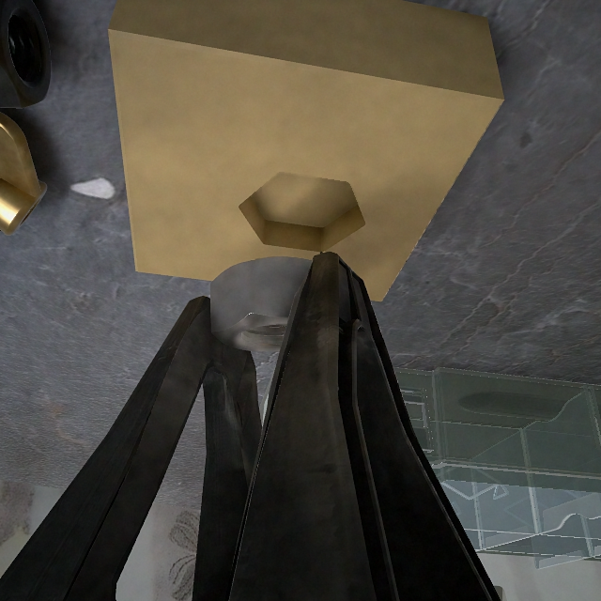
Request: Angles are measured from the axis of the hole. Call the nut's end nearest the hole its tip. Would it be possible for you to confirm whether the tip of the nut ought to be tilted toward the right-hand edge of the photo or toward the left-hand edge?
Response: It ought to be tilted toward the right-hand edge.

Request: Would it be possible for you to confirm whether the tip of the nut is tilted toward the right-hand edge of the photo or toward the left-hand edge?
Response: It is tilted toward the left-hand edge.

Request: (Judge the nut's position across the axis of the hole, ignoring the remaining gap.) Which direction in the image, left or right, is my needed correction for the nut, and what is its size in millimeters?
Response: Right, 5.6 mm

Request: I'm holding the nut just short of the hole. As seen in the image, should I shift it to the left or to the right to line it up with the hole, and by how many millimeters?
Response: To the right, 5.6 mm

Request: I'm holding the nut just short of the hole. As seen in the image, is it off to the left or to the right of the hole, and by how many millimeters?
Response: To the left, 5.6 mm

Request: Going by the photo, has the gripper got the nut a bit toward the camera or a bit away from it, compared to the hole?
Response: A bit toward the camera, 3.1 mm.

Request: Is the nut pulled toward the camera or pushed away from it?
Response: pulled

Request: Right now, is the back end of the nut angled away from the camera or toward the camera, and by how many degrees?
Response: Away from the camera, 11 degrees
